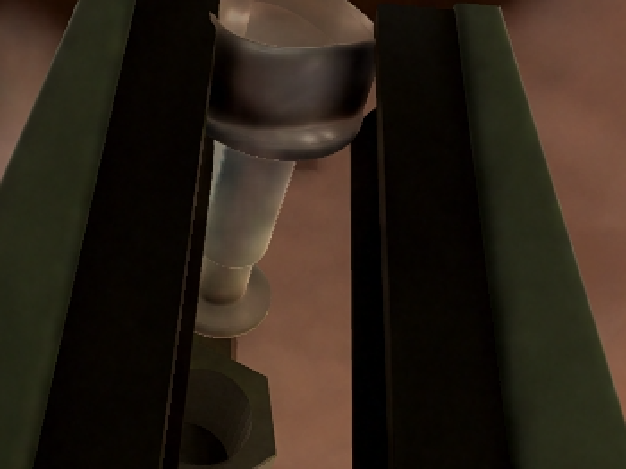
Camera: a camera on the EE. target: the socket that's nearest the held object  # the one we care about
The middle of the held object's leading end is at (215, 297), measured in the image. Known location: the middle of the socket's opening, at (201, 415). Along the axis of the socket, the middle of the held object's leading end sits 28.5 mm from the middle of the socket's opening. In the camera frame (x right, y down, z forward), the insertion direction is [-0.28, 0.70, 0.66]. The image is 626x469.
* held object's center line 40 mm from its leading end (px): (288, 26)
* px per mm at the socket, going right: 6.9
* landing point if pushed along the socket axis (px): (178, 412)
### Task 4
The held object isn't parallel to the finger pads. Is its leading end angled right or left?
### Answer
left
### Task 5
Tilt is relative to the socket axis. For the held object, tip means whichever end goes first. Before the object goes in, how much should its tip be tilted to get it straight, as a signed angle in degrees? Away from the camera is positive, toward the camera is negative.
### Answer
+6°
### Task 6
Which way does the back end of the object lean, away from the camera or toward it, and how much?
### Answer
Away from the camera, 6 degrees.
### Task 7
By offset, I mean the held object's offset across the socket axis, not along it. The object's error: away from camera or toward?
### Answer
Toward the camera.
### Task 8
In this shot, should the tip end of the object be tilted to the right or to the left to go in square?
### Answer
It should be tilted to the left.
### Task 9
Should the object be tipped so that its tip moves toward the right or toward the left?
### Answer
Its tip should move toward the left.
